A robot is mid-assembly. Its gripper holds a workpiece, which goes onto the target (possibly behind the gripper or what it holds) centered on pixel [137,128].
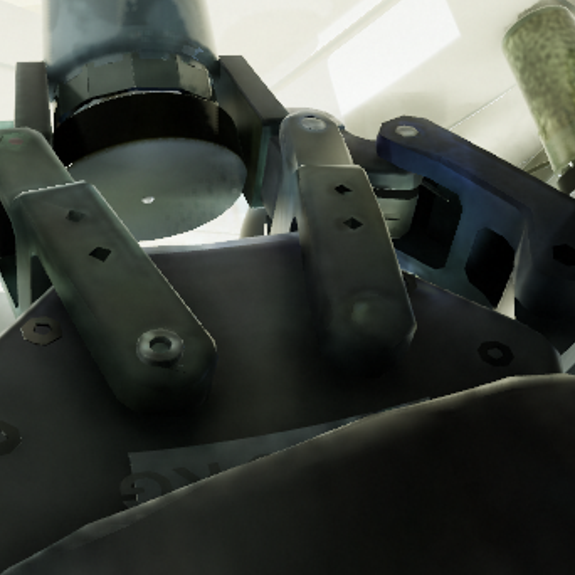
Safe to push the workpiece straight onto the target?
Not yet. Swing the workpiece's back end 8° to the far side, pivoting on its leading end. Then push it straight on.
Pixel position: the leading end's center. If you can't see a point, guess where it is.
(140, 152)
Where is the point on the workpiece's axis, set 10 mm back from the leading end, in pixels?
(146, 189)
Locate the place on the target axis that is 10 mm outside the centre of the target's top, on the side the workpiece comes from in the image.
(142, 168)
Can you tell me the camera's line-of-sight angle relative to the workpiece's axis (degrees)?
57
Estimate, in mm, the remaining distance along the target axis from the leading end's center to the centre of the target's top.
6.0 mm
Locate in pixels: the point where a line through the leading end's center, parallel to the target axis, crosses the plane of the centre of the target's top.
(138, 128)
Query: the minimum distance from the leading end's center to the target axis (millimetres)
0.1
